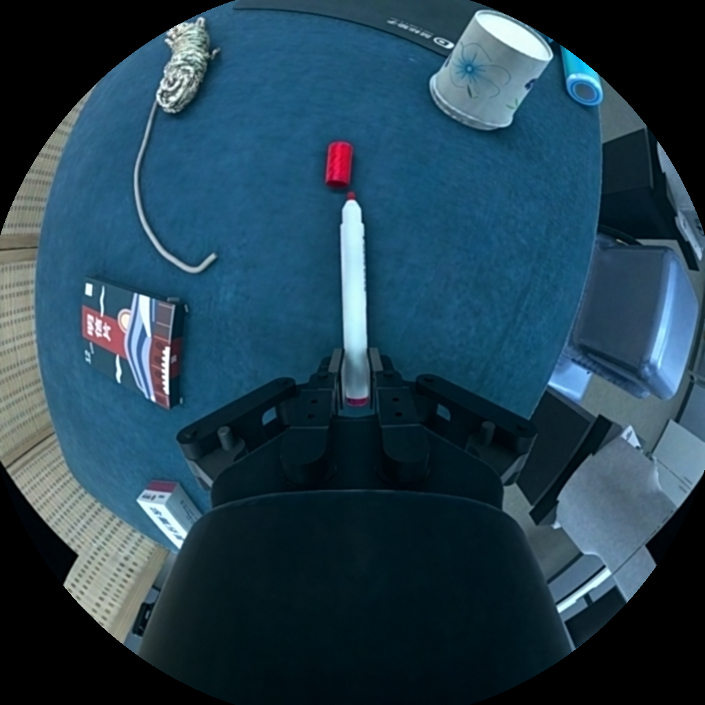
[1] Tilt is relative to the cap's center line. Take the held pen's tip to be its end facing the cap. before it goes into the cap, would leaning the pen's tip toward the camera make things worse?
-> no

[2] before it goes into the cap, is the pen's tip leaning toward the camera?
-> no

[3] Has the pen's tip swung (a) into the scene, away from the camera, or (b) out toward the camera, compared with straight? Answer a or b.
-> a

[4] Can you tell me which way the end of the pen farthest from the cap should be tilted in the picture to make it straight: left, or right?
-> Left

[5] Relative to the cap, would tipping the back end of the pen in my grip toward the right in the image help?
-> No

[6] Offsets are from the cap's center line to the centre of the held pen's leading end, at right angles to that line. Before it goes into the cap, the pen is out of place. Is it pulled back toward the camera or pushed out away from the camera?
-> Pulled back

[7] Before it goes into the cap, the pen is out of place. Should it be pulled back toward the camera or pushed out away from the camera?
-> Pushed out

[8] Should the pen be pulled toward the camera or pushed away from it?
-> pushed

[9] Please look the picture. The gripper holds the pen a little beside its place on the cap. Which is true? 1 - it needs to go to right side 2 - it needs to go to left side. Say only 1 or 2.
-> 2

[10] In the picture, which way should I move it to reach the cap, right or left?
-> left

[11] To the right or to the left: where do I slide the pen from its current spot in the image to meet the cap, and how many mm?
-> To the left, 9.3 mm
